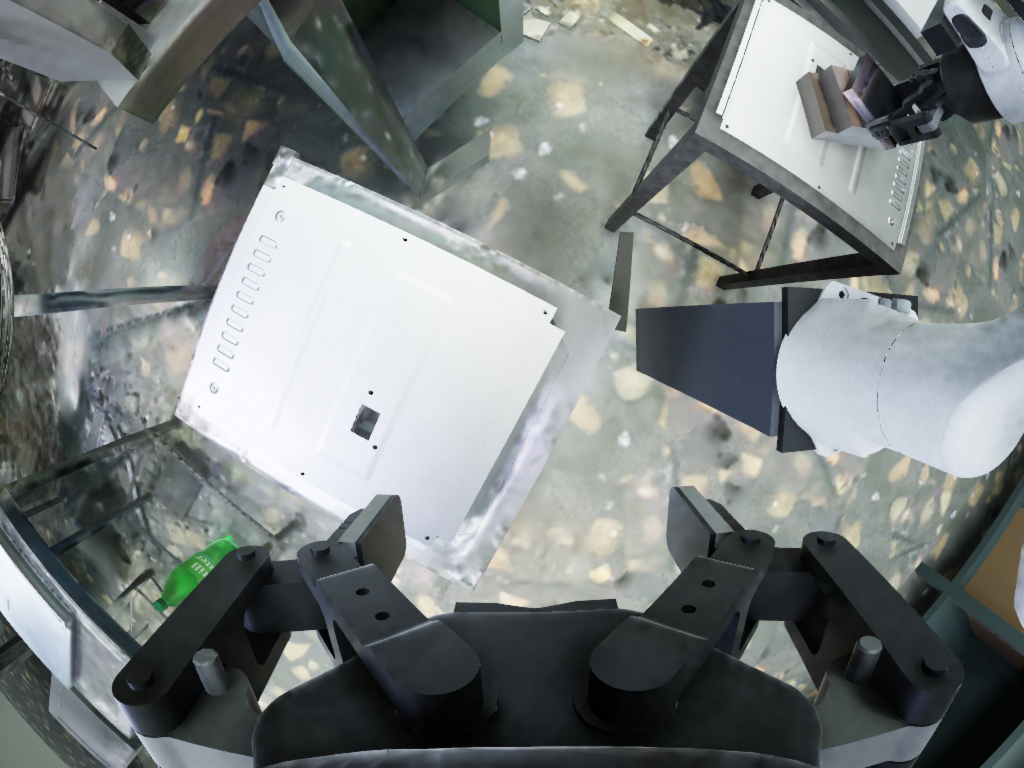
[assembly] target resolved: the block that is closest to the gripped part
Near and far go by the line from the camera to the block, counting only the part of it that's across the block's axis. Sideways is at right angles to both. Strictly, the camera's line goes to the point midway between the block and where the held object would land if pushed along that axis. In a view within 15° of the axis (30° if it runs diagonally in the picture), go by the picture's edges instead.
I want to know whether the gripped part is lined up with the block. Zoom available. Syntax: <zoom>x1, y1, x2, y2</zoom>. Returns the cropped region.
<zoom>770, 20, 920, 170</zoom>
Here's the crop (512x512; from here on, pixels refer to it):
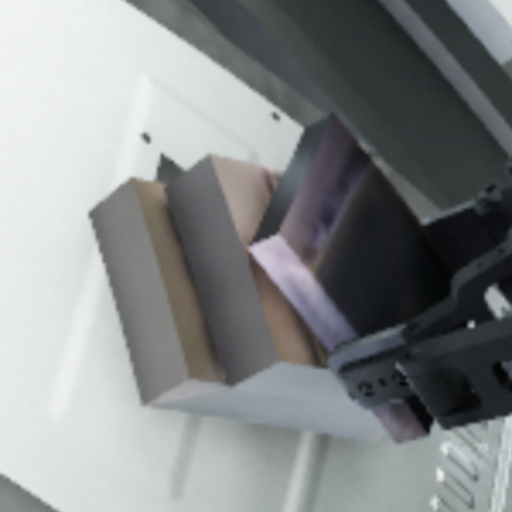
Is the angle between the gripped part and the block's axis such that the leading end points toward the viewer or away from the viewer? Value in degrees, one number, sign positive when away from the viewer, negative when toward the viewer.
-2
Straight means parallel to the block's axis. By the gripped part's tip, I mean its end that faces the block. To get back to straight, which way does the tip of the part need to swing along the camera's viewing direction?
Away from the camera
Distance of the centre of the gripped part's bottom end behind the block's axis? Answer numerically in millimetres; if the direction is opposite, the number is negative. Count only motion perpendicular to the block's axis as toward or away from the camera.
1
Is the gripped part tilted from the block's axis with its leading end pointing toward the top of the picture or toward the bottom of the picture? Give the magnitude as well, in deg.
Up, 5°
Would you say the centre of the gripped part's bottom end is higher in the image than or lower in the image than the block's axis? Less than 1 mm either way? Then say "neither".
Lower
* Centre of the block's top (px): (337, 274)
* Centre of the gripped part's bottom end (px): (353, 282)
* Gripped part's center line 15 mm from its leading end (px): (383, 270)
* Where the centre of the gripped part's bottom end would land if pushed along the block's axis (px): (346, 286)
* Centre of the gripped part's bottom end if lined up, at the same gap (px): (344, 270)
